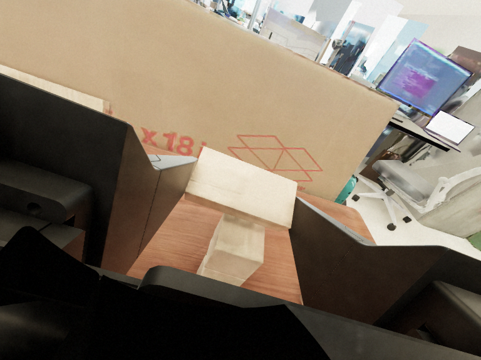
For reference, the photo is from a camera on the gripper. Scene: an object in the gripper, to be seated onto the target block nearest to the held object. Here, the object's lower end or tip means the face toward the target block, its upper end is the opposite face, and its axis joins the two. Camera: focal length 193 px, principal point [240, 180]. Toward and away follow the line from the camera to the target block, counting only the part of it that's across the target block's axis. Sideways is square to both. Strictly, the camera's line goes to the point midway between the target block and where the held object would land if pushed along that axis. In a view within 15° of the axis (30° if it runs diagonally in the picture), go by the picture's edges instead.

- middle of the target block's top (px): [243, 234]
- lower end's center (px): [239, 194]
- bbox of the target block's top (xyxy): [214, 208, 265, 263]
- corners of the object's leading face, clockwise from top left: [201, 157], [286, 190], [279, 232], [183, 199]
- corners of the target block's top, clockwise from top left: [224, 208], [265, 222], [264, 263], [214, 248]
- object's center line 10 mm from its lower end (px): [244, 189]
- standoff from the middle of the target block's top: 16.8 mm
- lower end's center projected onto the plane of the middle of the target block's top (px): [231, 210]
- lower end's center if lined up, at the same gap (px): [253, 218]
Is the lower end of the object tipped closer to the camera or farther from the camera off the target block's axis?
farther
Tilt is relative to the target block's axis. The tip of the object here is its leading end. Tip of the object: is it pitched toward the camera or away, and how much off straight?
Away, 23.2°
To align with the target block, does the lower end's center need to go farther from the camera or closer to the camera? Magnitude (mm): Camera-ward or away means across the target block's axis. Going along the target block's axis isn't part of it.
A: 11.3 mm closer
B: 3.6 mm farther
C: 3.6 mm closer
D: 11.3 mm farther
A
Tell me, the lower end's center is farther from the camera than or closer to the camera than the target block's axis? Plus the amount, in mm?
11.3 mm farther
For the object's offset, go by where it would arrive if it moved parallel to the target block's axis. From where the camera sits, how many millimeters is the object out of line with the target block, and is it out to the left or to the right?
14.6 mm, to the left
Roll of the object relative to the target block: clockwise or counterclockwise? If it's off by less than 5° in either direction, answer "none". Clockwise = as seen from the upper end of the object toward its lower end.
none
